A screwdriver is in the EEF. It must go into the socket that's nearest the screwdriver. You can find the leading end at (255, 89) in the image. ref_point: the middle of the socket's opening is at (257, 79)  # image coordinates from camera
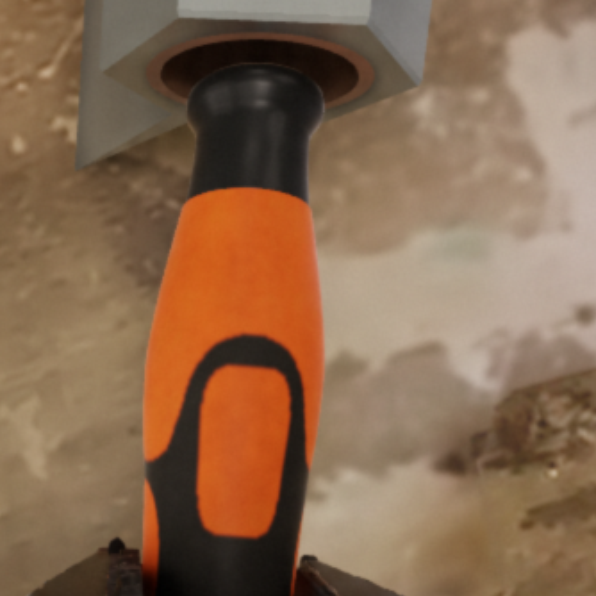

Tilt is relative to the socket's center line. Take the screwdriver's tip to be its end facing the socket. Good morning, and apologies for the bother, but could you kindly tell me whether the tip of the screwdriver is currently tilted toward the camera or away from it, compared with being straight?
Away

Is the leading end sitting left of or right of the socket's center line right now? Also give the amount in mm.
0.1 mm left
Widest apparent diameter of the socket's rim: 198 px
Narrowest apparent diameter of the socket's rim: 72 px
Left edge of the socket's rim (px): (160, 76)
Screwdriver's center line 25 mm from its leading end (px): (238, 307)
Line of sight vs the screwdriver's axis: 62.6°
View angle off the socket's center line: 71.3°
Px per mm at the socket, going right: 8.7
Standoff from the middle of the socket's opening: 1.4 mm
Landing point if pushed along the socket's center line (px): (257, 76)
